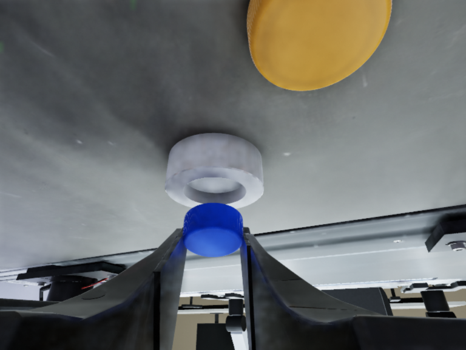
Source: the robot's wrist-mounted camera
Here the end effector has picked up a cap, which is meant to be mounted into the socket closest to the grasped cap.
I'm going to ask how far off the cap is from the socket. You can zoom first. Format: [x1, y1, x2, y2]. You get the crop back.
[150, 140, 270, 260]
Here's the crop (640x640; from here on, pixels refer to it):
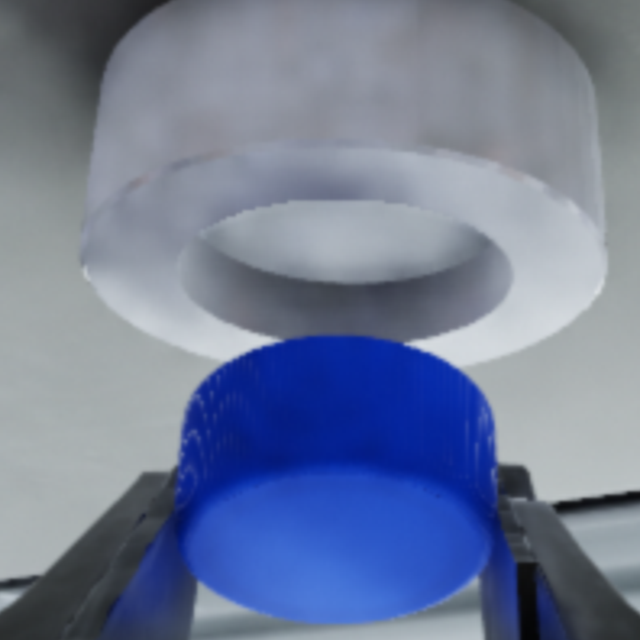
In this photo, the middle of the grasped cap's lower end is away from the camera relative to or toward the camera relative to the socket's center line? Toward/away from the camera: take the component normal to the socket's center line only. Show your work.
Leading end at (339, 433), socket at (346, 280)
Gap along the axis ≈ 15.8 mm
Pushed straight in, it lands at (344, 291)
Its miss has a component of 10.6 px away from the camera
Scale that way ≈ 4.12 px/mm
Offset = 10.6 / 4.12 = 2.6 mm
Final answer: away
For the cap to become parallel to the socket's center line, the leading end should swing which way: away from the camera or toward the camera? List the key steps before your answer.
If it were straight, the cap would be seen about 70° from end-on
It's seen about 55° from end-on
Its back end leans 70 - 55 = 15° toward the camera, so its leading end points away from the camera
Final answer: toward
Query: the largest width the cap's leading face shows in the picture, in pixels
312 px
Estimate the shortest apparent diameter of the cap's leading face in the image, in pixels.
182 px
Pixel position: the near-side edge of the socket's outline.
(348, 199)
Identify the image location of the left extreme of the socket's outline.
(177, 276)
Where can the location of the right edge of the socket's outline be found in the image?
(512, 284)
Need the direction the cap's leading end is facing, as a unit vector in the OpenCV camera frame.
[-0.03, -0.70, 0.71]
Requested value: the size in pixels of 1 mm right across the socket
9.6
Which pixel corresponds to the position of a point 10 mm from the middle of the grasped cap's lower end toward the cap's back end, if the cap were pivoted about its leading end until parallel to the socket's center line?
(336, 532)
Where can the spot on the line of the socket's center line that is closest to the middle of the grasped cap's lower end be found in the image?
(341, 424)
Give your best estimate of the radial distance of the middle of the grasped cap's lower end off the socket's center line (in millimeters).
2.6 mm
